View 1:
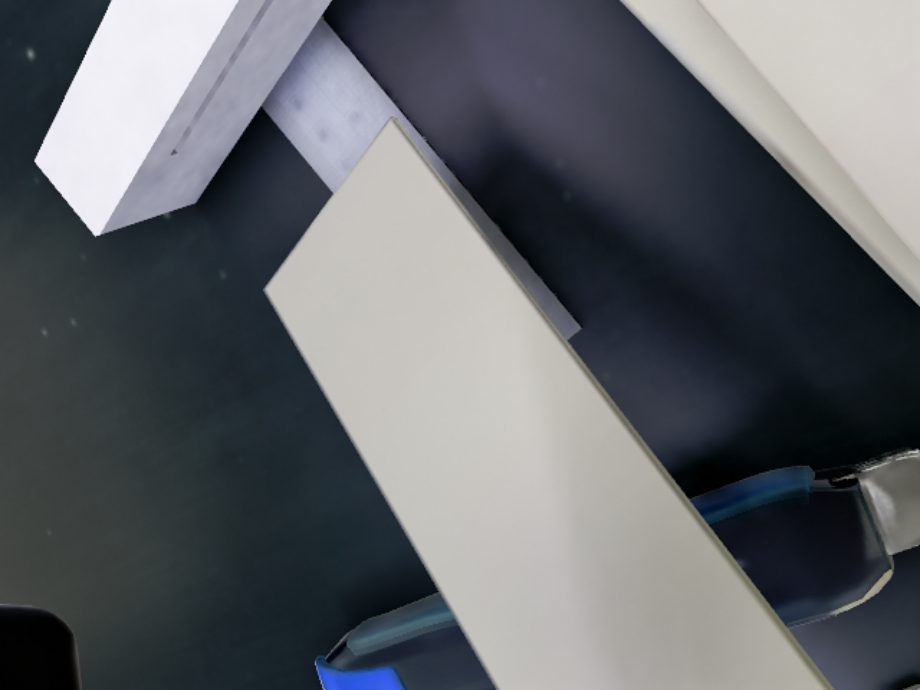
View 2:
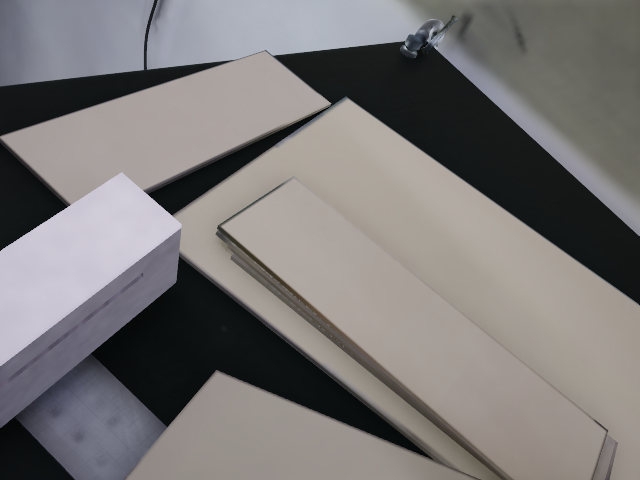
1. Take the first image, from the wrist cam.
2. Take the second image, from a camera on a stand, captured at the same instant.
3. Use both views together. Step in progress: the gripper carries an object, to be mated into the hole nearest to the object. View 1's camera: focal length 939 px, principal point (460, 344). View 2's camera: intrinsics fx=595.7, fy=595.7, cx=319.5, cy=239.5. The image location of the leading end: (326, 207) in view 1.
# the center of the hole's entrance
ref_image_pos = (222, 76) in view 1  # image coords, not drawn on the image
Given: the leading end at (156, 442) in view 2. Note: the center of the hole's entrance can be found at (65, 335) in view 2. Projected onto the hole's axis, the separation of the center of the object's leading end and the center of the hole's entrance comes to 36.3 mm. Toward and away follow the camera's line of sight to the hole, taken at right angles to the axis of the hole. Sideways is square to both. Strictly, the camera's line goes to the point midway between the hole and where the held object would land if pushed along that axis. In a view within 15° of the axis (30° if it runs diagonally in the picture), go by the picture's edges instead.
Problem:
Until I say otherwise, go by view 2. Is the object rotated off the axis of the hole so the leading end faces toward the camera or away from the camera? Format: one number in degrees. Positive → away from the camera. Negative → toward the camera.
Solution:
20
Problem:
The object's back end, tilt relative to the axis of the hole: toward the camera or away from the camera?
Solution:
Toward
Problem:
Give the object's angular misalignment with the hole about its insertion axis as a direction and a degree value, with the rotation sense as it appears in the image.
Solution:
clockwise 11 deg
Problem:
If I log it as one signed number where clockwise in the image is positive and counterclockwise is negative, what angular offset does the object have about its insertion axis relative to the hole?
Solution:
11°
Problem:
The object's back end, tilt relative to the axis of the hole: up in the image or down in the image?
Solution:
Up
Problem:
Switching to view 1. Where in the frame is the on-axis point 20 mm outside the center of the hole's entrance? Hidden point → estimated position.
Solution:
(279, 145)
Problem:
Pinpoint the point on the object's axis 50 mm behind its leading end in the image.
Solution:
(439, 376)
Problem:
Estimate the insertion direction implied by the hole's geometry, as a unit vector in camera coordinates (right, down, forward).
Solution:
[-0.64, -0.77, 0.05]
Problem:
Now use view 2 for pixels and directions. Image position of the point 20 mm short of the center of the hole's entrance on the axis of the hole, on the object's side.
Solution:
(119, 387)
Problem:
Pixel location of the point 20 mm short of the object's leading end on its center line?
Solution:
(224, 475)
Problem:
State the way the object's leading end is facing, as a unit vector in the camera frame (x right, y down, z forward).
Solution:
[-0.89, -0.26, 0.37]
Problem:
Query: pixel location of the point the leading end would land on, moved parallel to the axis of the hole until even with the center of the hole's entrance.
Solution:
(57, 346)
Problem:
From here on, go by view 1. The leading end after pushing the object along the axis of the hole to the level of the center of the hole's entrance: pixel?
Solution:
(223, 84)
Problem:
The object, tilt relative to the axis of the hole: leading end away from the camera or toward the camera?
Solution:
Away
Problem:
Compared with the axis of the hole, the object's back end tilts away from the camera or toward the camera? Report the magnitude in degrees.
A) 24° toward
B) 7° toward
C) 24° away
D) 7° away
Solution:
A
